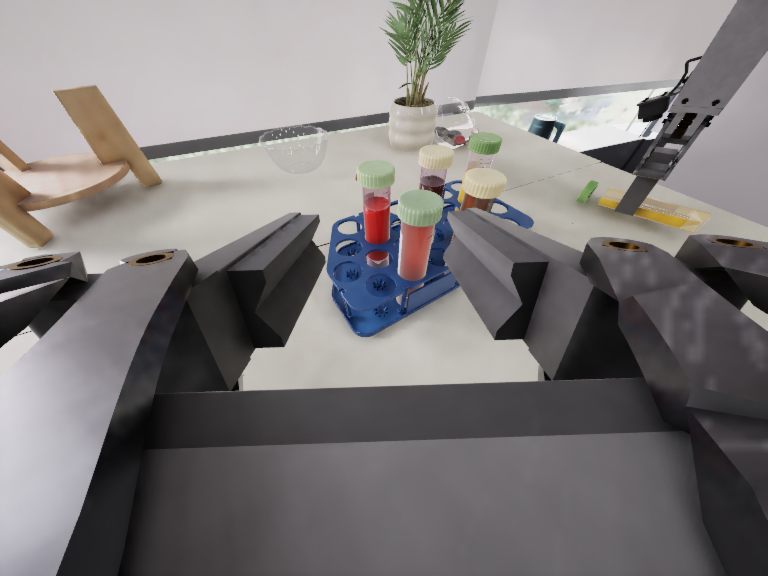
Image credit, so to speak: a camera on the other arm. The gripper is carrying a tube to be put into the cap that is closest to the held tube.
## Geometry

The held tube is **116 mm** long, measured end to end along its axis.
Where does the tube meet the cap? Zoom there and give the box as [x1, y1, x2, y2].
[530, 120, 670, 260]
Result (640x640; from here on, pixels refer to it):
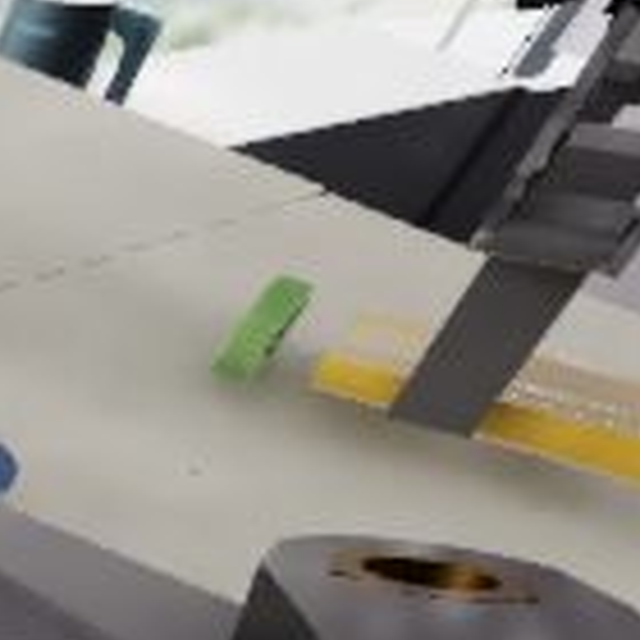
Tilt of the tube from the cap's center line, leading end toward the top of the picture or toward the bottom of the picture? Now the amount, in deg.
Down, 4°
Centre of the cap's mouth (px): [280, 335]
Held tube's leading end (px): [334, 346]
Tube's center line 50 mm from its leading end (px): [513, 395]
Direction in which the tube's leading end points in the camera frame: [-0.70, -0.51, 0.50]
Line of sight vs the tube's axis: 87°
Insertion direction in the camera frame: [-0.69, -0.57, 0.45]
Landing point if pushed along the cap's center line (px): [285, 328]
